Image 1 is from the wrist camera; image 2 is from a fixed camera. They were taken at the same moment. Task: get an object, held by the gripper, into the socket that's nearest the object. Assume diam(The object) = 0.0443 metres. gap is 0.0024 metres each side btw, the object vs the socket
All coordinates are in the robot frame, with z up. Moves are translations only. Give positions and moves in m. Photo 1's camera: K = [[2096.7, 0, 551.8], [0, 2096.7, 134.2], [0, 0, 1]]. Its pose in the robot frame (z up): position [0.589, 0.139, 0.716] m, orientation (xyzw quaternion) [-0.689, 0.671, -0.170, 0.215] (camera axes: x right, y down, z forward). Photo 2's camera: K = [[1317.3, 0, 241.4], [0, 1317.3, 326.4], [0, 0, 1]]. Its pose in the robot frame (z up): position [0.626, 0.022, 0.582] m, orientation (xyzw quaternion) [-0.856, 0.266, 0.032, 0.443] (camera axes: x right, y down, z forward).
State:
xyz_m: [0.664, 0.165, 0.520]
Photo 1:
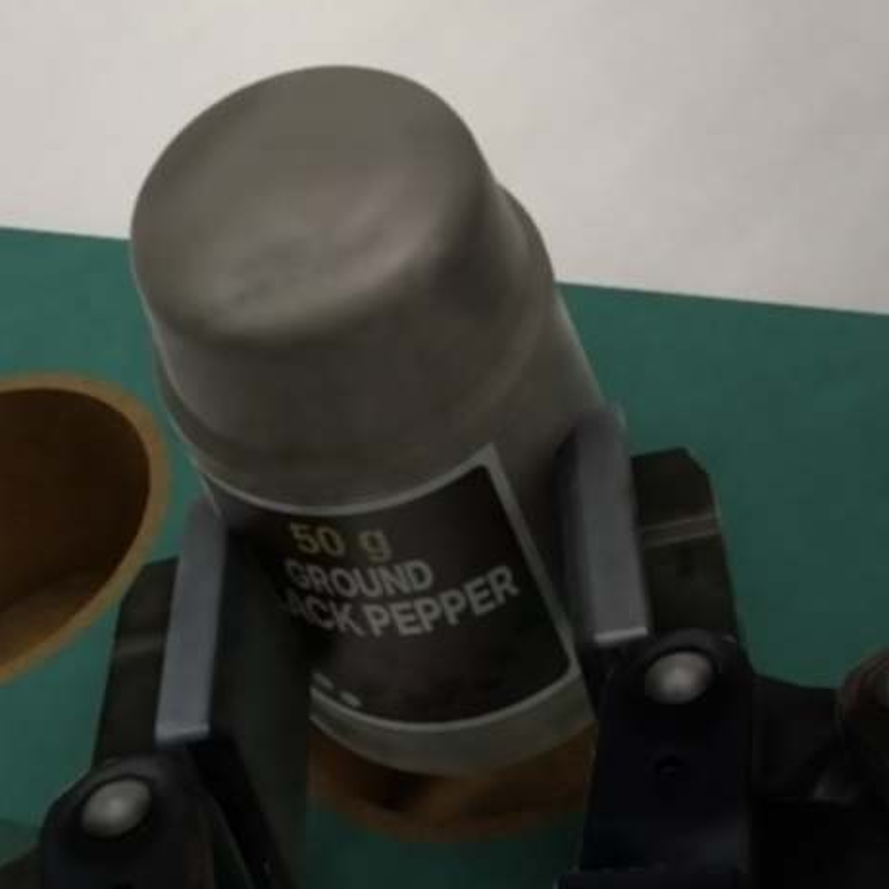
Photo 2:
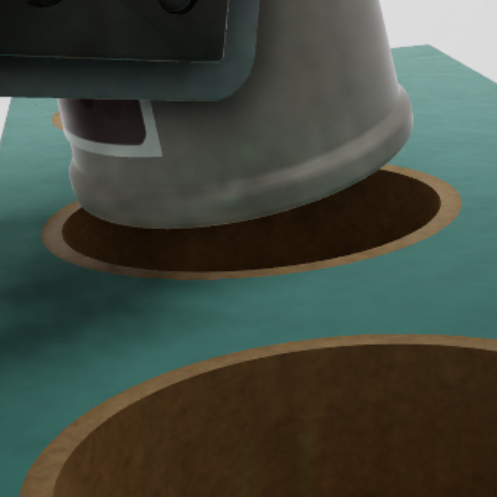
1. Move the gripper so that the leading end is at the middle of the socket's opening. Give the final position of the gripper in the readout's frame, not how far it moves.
[0.662, 0.163, 0.514]
